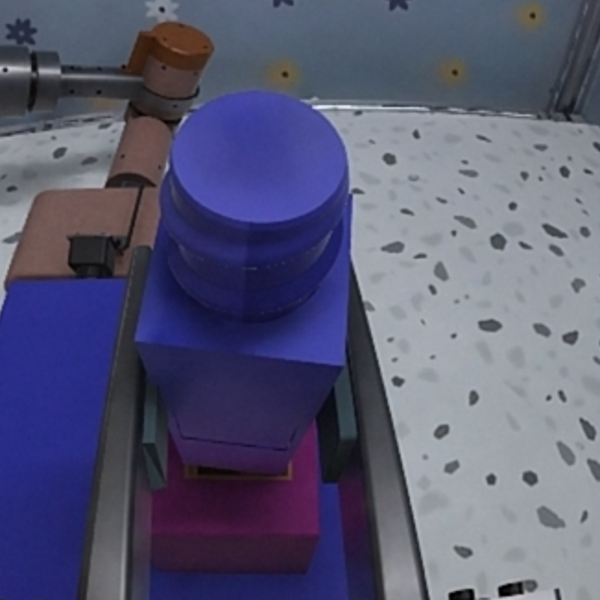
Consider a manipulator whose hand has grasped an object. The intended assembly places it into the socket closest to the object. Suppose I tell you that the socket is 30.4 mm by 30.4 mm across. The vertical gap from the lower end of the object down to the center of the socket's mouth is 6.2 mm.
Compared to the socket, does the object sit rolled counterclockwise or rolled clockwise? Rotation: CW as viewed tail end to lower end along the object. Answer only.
Clockwise
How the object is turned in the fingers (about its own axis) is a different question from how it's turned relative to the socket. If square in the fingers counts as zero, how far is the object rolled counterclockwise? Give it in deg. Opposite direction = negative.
-8
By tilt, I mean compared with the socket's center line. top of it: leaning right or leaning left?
right
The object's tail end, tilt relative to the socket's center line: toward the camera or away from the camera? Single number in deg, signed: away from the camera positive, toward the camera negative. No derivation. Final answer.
-14
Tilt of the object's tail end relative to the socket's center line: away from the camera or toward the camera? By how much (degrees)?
Toward, 14°
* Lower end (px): (238, 422)
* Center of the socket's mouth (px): (238, 431)
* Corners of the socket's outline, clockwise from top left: (193, 389), (286, 390), (287, 475), (188, 474)
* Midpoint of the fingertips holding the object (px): (240, 280)
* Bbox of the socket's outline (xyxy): [188, 389, 287, 475]
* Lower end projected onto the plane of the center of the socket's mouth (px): (239, 431)
